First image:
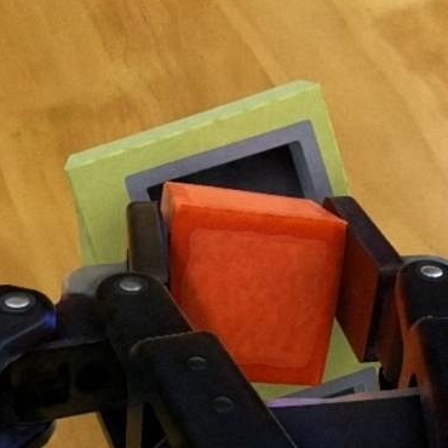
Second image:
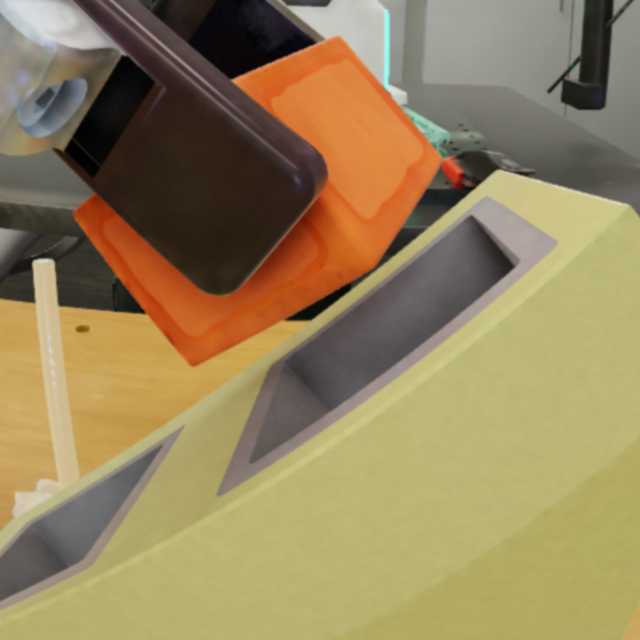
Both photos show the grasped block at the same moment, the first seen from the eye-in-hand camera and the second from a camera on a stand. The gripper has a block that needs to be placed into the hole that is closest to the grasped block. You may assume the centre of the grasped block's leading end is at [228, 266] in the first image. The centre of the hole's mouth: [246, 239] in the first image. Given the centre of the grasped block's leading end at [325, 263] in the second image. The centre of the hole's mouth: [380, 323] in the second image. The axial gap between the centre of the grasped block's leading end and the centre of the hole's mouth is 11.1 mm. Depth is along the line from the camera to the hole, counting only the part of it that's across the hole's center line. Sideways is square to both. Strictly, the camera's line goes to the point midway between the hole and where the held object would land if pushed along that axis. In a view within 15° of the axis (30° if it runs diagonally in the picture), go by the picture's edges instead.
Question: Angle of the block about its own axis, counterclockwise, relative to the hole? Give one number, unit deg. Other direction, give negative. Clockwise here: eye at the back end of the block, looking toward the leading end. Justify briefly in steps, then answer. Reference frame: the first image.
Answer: Across its leading end, its midline runs from [152, 258] to [300, 272]
Matched to the hole, that would run from [155, 290] to [299, 240]
So it's rolled about 25° clockwise
Answer: -25
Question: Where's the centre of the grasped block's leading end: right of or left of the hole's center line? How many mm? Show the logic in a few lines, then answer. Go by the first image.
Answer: Leading end at [228, 266], hole at [246, 239]
Gap along the axis ≈ 11.1 mm
Pushed straight in, it lands at [221, 253]
Its miss has a component of 28.3 px left
Scale that way ≈ 3.94 px/mm
Offset = 28.3 / 3.94 = 7.2 mm
Answer: 7.2 mm left
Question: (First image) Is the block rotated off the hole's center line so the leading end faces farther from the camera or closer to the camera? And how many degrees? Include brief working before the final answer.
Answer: Leading end at [228, 266]
20 mm back along its center line: [244, 288]
If it were straight, that would be at [241, 292]
The difference has a component of 1.5 px closer to the camera
At about 4.27 px/mm, that's 1.5 / 4.27 = 0.4 mm
Its back end leans asin(0.4 / 20) = 1° that way, so its leading end points farther from the camera
Answer: 1° farther
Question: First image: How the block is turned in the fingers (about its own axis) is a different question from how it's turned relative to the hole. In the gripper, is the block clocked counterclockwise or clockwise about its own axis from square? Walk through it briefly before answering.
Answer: Across its leading end, its midline runs from [152, 258] to [300, 272]
Square in the fingers, that would run from [152, 266] to [301, 264]
So it's rolled about 7° clockwise
Answer: clockwise
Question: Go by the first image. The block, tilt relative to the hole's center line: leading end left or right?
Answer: left
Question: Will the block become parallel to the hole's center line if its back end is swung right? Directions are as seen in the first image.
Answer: no
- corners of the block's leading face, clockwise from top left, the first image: [163, 180], [312, 197], [287, 344], [141, 332]
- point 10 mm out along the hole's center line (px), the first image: [253, 249]
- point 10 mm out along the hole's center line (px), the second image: [336, 272]
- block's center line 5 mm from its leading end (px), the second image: [305, 238]
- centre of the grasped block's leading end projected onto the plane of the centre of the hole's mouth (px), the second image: [371, 317]
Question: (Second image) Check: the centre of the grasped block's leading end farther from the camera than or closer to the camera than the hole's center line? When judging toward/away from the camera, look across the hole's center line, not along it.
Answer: farther
